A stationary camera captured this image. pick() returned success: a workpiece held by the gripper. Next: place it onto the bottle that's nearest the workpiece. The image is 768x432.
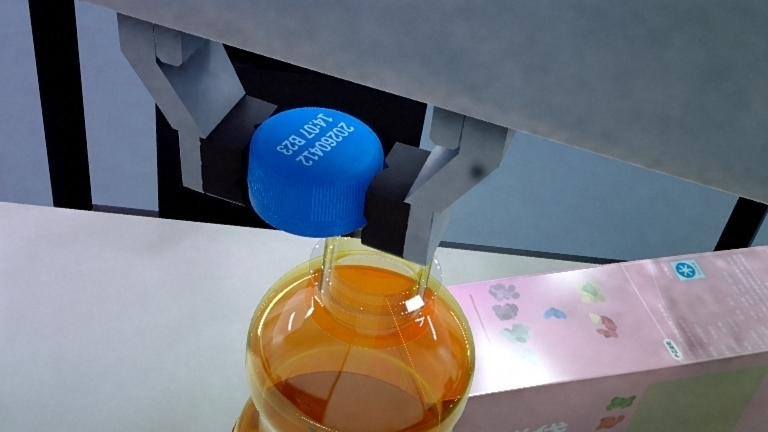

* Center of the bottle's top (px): (377, 258)
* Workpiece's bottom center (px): (314, 195)
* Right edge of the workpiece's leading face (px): (378, 203)
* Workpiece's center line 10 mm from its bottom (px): (317, 159)
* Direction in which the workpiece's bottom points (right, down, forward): [-0.11, 0.75, 0.66]
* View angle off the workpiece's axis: 50°
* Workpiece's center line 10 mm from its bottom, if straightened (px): (318, 158)
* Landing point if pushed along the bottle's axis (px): (306, 265)

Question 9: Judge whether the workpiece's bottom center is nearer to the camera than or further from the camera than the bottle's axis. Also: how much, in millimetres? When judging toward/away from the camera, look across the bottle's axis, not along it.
5.4 mm nearer

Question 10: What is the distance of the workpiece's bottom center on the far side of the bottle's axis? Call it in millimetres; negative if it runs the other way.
-5.4

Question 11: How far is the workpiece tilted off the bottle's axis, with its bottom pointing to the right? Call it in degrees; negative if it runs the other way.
1
